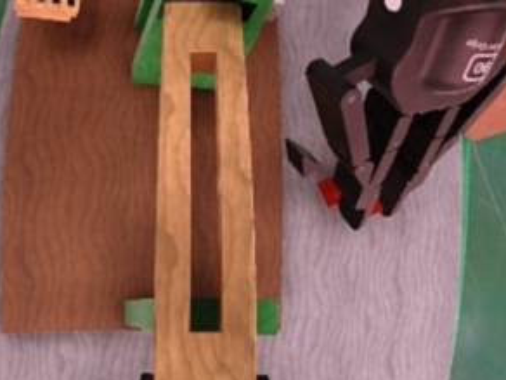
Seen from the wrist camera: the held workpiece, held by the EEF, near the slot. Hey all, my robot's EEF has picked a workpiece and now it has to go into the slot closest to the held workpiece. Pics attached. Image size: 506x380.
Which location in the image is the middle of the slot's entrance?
(215, 7)
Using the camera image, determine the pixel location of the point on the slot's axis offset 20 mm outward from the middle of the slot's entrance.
(215, 39)
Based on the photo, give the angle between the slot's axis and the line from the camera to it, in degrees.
52 deg
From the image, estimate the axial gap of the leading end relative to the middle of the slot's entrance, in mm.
2.1 mm
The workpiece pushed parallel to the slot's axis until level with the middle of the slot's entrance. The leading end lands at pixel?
(201, 9)
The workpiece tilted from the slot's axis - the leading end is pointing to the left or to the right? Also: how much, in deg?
Left, 1 deg
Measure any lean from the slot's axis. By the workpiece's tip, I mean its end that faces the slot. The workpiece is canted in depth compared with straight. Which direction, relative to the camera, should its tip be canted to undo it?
Toward the camera
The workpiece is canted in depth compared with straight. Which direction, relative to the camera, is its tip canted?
Away from the camera
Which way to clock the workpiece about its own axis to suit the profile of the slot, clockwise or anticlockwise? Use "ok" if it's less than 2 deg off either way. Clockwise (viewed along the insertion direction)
Clockwise
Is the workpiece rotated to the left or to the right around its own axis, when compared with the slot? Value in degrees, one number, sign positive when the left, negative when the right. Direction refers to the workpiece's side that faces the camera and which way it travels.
+12
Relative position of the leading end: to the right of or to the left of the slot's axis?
Left
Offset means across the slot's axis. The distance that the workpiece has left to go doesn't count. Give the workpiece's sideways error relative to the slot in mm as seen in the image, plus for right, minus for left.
-6.4 mm
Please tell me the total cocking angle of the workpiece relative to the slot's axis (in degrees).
13 deg
